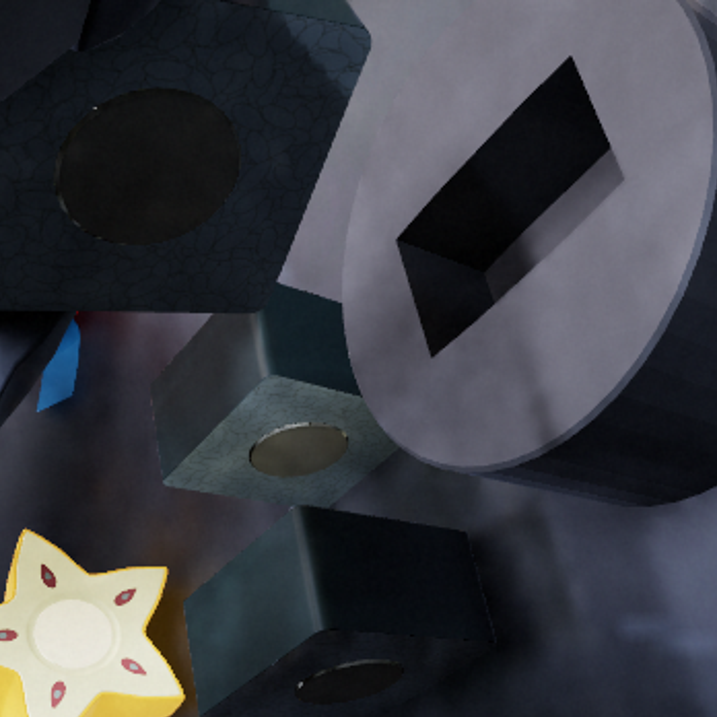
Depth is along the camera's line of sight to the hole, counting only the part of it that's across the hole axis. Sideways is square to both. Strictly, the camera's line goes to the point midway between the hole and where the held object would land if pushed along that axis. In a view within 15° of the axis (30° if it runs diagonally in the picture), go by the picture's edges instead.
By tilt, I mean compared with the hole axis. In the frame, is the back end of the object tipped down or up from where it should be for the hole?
down
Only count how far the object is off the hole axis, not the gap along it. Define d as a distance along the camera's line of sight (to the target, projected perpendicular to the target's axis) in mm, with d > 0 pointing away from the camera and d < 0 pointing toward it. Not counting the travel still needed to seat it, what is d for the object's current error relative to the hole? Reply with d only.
-4
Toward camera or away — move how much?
4 mm away from the camera.
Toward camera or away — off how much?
4 mm toward the camera.
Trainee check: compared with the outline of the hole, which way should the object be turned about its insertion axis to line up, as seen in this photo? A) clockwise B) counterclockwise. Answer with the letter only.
A
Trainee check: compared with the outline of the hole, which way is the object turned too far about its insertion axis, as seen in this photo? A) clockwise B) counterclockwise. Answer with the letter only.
B
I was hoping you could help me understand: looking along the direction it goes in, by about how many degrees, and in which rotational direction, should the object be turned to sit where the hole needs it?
10° clockwise
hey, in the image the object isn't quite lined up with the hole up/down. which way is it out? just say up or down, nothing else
down
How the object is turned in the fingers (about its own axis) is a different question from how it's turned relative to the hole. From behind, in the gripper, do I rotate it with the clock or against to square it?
with
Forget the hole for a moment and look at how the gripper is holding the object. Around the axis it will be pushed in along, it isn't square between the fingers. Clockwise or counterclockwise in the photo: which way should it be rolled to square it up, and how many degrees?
clockwise, 8 degrees
